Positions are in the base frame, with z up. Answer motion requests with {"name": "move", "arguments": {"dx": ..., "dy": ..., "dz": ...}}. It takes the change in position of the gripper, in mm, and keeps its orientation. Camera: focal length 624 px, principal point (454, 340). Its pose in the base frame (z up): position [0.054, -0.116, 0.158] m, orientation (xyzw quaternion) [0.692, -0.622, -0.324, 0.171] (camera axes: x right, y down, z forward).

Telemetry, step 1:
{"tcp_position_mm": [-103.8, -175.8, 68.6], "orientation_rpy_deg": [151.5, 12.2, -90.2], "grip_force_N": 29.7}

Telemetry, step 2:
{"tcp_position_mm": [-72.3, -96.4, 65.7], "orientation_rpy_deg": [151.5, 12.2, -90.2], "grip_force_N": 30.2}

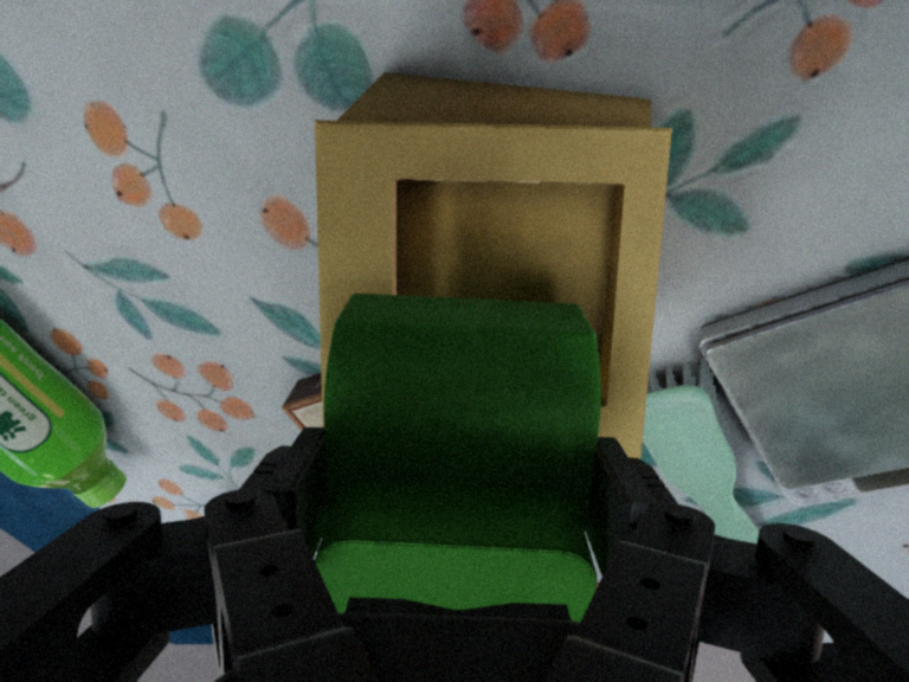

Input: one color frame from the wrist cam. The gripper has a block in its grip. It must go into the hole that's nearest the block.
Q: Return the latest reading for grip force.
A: 30.2 N
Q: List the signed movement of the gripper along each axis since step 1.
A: [31.5, 79.4, -2.9]
